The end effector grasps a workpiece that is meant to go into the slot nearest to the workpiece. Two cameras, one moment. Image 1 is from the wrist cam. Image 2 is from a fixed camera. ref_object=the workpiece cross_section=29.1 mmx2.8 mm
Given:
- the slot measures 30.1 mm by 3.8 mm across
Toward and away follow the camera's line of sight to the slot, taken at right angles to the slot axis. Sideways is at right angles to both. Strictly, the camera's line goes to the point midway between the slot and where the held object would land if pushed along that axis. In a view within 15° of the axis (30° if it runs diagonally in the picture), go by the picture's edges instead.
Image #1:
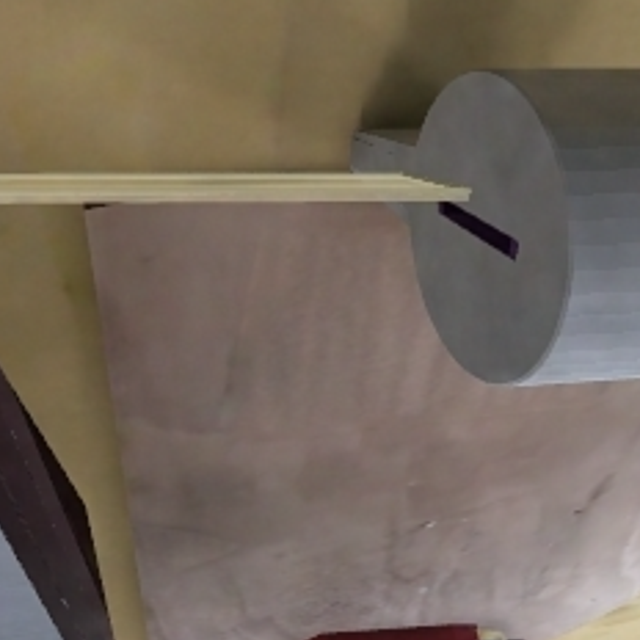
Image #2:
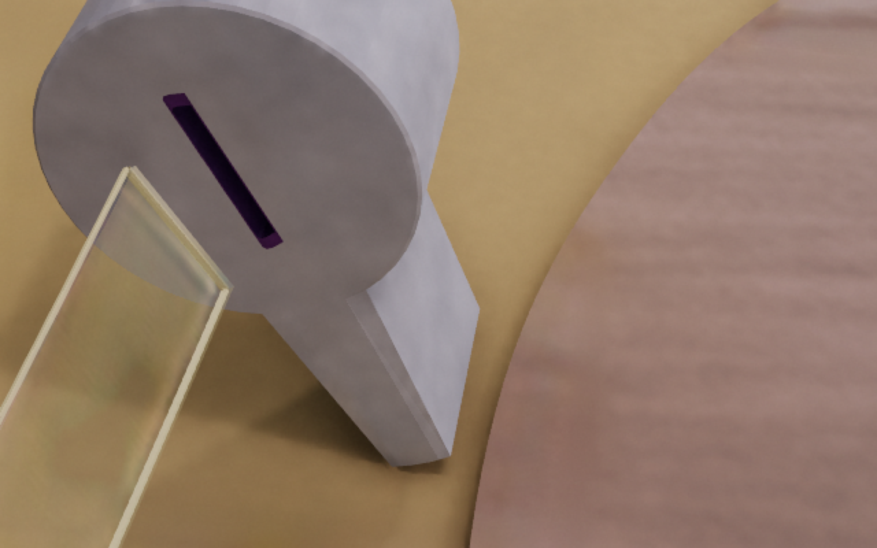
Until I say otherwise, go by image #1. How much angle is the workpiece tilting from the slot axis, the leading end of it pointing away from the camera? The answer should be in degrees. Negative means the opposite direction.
1.1
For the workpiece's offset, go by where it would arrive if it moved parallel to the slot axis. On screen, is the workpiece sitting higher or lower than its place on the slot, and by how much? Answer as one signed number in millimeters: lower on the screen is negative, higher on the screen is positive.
+8.8 mm
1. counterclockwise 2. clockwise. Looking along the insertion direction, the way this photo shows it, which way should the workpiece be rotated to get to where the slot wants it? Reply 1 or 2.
2
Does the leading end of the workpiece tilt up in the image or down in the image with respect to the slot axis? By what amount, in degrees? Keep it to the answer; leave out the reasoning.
down, 1.2 deg
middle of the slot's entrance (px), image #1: [473, 225]
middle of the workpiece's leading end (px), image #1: [439, 185]
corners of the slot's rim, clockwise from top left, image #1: [442, 198], [511, 238], [509, 256], [441, 213]
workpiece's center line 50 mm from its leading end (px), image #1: [215, 186]
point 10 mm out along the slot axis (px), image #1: [430, 226]
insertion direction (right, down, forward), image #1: [0.99, -0.02, 0.15]
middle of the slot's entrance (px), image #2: [225, 173]
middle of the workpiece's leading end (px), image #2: [181, 223]
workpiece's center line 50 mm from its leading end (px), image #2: [75, 444]
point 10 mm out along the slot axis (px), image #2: [209, 211]
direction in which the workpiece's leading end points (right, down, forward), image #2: [0.19, -0.67, 0.72]
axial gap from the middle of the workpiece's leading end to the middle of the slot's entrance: 7.2 mm
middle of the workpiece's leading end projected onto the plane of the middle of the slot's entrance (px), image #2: [193, 197]
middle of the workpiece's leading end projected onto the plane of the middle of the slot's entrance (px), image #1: [470, 184]
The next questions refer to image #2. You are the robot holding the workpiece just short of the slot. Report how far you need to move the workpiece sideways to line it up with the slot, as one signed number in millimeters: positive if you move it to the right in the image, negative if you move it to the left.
+3.4 mm
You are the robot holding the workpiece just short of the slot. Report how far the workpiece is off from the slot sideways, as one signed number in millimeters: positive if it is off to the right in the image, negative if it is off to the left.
-3.4 mm
